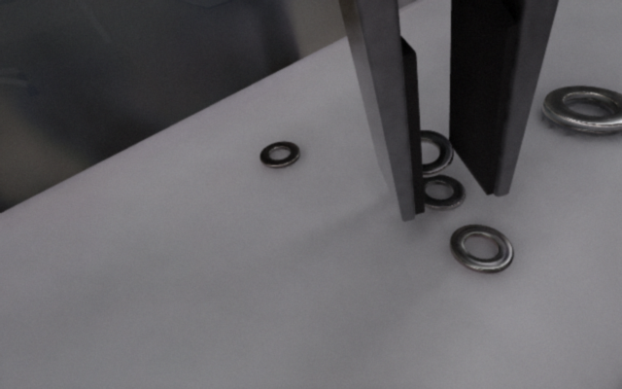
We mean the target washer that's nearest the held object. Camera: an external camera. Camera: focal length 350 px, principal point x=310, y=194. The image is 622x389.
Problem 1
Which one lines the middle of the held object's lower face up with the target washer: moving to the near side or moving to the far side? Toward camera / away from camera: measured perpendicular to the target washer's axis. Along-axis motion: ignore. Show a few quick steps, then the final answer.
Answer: Bottom at x=424, y=154, target washer at x=439, y=189
Gap along the axis ≈ 18.5 mm
Pushed straight on, it lands at x=419, y=191
Its miss has a component of 4.7 px to the near side
Scale that way ≈ 1.71 px/mm
Offset = 4.7 / 1.71 = 2.7 mm
Answer: far side
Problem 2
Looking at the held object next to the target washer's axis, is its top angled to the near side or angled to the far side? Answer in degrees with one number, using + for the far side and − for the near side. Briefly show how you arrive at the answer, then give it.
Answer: If it were straight, the held object would be seen about 53° from end-on
It's seen about 36° from end-on
Its top leans 53 - 36 = 17° to the near side, so its bottom points to the far side
Answer: -17
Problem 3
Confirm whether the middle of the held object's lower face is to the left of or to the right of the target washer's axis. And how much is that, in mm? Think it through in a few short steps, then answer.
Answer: Bottom at x=424, y=154, target washer at x=439, y=189
Gap along the axis ≈ 18.5 mm
Pushed straight on, it lands at x=419, y=191
Its miss has a component of 19.4 px left
Scale that way ≈ 2.67 px/mm
Offset = 19.4 / 2.67 = 7.3 mm
Answer: 7.3 mm left
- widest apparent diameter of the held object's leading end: 57 px
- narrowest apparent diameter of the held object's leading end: 45 px
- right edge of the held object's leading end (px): x=453, y=157
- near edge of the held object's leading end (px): x=420, y=177
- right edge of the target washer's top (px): x=466, y=193
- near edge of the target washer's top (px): x=437, y=207
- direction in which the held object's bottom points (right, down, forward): [0.22, 0.49, 0.85]
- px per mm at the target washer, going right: 2.7
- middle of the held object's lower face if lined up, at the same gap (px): x=445, y=152
